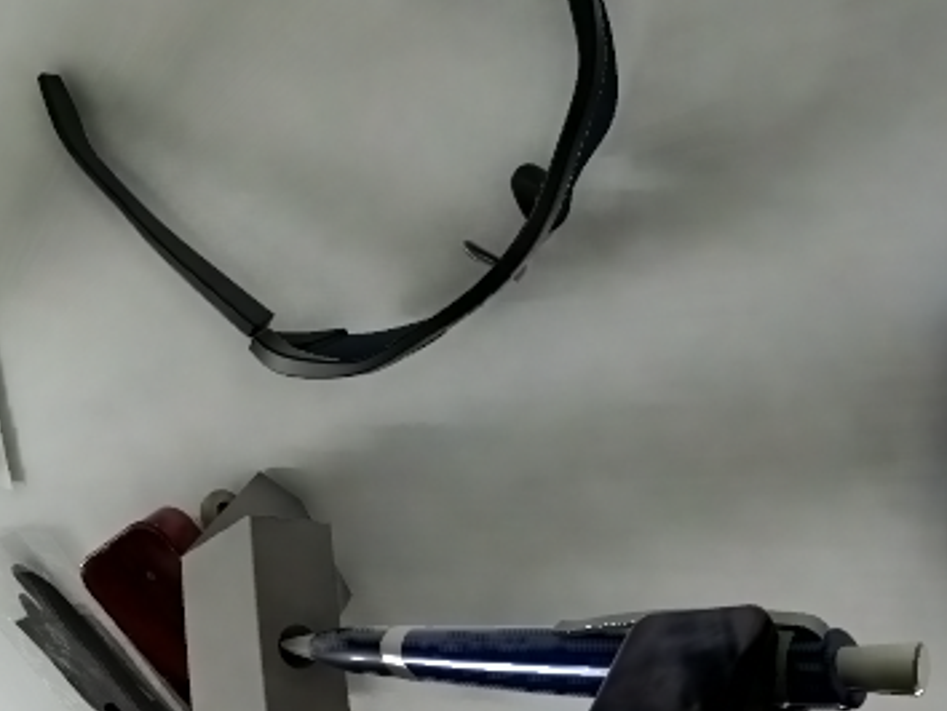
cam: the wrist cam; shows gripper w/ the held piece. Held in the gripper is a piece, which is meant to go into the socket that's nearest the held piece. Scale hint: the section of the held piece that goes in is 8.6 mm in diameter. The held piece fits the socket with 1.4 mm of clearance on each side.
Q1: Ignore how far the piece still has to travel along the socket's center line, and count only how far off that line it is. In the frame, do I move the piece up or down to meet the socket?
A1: down
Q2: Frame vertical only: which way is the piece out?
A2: Toward the top
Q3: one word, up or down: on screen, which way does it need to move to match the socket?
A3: down
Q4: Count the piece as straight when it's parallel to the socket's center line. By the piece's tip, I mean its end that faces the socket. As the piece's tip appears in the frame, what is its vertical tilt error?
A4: Tip tilted up
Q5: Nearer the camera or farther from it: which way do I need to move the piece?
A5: Farther from it.
